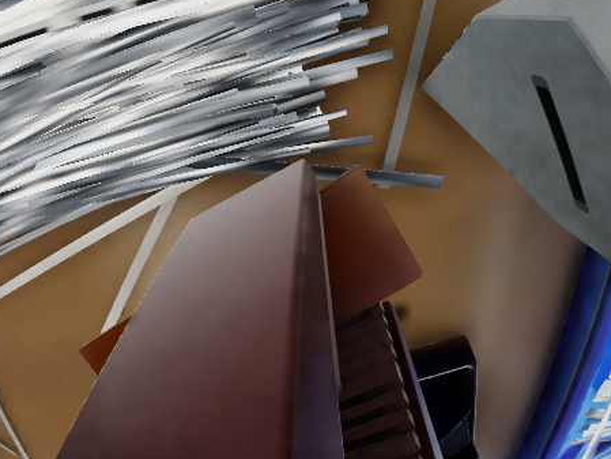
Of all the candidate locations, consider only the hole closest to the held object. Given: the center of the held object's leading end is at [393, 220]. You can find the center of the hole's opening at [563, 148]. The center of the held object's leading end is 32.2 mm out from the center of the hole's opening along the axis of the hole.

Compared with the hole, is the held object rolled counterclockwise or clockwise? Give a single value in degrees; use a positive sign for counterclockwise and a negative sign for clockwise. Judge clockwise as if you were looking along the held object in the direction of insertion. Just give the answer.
10.4

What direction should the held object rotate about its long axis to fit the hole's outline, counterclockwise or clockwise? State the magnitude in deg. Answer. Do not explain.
Clockwise, 10.4 deg

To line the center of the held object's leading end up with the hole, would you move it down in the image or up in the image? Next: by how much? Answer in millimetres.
Down, 5 mm

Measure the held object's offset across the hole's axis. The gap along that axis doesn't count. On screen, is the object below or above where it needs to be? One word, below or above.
above

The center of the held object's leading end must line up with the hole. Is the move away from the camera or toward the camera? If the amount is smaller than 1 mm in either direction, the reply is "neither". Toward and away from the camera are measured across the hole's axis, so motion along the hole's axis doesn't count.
Toward

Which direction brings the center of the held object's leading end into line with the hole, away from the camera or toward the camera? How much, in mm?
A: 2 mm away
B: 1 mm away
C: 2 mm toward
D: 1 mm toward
C

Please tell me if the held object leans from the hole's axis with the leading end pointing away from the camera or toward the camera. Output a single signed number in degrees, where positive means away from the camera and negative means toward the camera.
0.1
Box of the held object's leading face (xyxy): [358, 162, 426, 275]
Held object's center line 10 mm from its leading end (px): [343, 251]
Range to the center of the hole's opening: 8.6 cm
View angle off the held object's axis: 87.9 deg
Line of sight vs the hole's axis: 65.8 deg
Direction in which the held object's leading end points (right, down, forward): [0.85, -0.52, -0.01]
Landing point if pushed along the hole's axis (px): [544, 125]
